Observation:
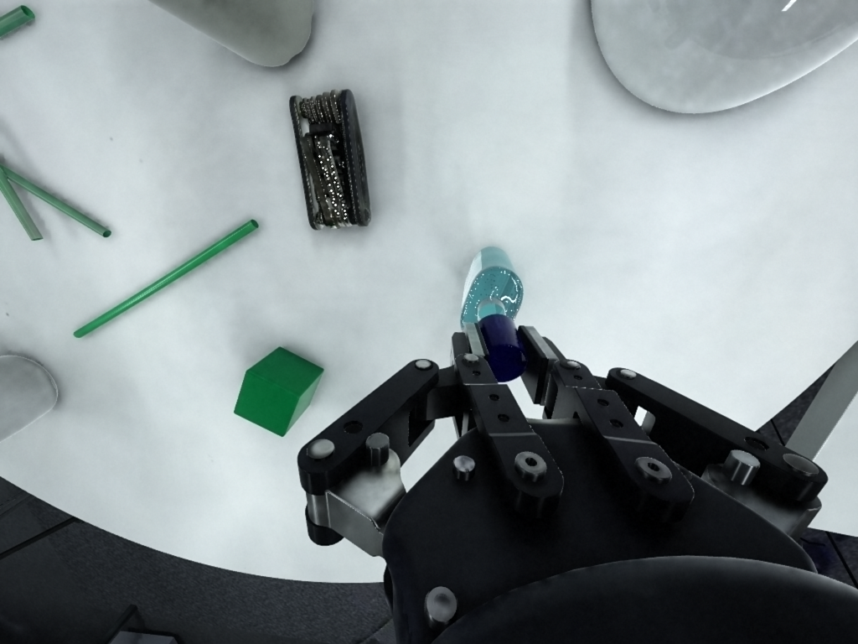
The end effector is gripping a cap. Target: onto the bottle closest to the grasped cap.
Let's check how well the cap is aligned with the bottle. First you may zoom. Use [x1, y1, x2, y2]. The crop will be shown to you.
[420, 260, 560, 400]
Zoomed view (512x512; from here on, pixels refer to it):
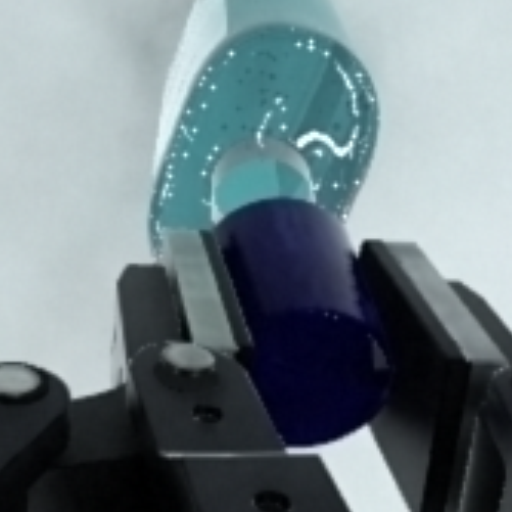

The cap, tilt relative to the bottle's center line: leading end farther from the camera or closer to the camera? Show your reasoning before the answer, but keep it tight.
If it were straight, the cap would be seen about 22° from end-on
It's seen about 36° from end-on
Its tail end leans 36 - 22 = 14° farther from the camera, so its leading end points closer to the camera
=> closer

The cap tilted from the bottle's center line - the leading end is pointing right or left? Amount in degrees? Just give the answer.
left, 3°

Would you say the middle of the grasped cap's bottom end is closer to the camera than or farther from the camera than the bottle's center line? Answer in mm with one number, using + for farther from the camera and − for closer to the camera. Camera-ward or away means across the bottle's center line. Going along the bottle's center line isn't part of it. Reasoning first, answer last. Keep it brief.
Leading end at (275, 261), bottle at (259, 186)
Gap along the axis ≈ 15.5 mm
Pushed straight on, it lands at (270, 224)
Its miss has a component of 38.6 px farther from the camera
Scale that way ≈ 6.09 px/mm
Offset = 38.6 / 6.09 = 6.3 mm
=> +6.3
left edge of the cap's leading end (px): (198, 271)
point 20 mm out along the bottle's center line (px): (264, 231)
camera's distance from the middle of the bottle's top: 18.9 cm
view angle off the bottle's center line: 18°
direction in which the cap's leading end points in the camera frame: [0.04, -0.55, 0.83]
